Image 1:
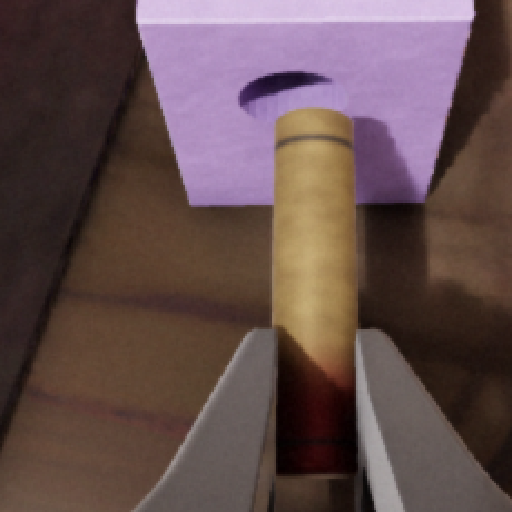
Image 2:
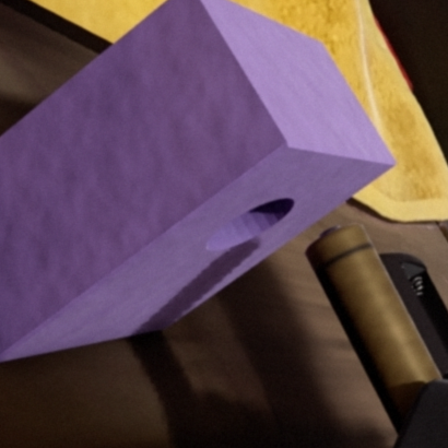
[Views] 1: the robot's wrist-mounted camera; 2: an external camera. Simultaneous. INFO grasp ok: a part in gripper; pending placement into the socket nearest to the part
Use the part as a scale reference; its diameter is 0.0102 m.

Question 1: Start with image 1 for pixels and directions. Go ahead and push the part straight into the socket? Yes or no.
No. Swing the part's tail end 4° to the near side, pivoting on its leading end. Move the part 3 mm left and 10 mm to the far side. Then guide it straight in.
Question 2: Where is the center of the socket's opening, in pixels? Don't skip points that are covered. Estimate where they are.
[293, 100]
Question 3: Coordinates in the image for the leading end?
[313, 113]
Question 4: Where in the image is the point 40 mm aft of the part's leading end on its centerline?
[315, 436]
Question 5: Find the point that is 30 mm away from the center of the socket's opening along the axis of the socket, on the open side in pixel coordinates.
[295, 304]
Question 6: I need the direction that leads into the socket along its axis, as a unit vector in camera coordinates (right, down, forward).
[-0.02, -0.88, 0.47]
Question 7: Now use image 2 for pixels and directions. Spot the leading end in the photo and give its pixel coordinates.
[329, 231]
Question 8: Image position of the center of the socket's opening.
[251, 224]
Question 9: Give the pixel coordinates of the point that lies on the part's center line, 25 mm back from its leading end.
[400, 368]
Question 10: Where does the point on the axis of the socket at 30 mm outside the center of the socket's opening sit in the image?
[346, 383]
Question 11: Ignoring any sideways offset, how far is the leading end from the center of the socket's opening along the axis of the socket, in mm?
8 mm
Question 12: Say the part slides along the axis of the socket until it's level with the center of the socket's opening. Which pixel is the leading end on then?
[305, 191]
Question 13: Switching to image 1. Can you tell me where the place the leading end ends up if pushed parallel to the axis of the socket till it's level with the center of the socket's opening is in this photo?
[312, 63]
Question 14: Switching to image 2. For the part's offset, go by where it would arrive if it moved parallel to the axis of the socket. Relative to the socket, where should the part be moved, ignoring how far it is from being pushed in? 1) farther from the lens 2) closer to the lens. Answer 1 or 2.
1
